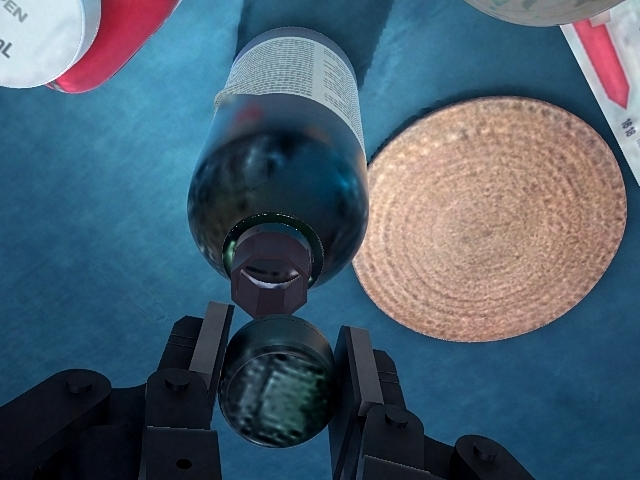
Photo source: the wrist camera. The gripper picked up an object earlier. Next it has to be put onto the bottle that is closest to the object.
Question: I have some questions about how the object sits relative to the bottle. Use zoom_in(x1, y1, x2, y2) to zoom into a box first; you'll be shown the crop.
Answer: zoom_in(100, 200, 380, 480)
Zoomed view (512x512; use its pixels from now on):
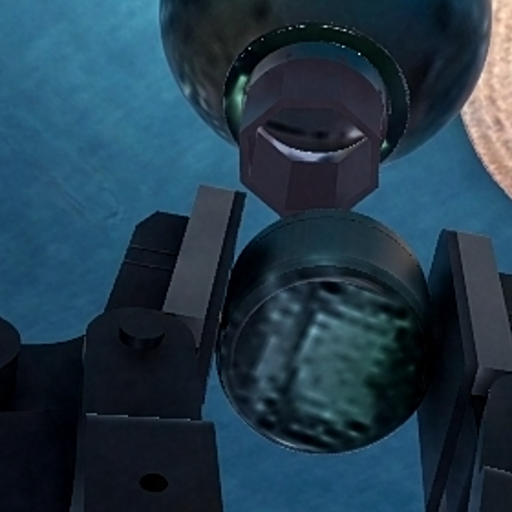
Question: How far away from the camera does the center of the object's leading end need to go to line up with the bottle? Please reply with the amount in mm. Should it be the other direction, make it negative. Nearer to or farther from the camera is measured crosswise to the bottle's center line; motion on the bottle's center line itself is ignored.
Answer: -6
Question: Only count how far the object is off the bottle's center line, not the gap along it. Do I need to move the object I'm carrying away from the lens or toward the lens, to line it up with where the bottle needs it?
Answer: I need to move it toward the lens.
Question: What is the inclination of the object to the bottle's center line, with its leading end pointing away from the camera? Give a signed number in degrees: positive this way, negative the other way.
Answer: 13
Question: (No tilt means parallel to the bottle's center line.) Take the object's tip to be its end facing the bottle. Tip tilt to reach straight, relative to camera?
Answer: 13° toward the camera.
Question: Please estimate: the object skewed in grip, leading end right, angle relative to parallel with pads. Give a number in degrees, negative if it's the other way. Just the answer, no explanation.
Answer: 1
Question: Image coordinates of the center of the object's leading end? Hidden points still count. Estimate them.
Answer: (327, 301)
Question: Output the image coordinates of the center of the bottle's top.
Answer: (310, 160)
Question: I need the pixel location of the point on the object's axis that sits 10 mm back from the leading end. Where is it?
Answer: (326, 333)
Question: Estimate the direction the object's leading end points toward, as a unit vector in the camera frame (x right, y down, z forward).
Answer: [-0.04, -0.28, 0.96]
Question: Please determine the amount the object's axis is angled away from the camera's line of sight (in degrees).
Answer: 26
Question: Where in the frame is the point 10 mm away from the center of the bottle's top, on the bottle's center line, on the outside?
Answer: (305, 196)
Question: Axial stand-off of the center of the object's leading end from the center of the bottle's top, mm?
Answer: 28 mm
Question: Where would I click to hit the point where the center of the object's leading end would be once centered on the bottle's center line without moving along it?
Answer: (296, 266)
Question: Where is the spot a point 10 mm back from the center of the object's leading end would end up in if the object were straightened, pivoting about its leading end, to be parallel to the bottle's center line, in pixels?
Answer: (323, 347)
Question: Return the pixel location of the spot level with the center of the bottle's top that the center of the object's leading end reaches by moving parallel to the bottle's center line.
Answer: (337, 193)
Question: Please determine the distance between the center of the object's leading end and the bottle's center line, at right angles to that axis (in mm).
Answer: 7
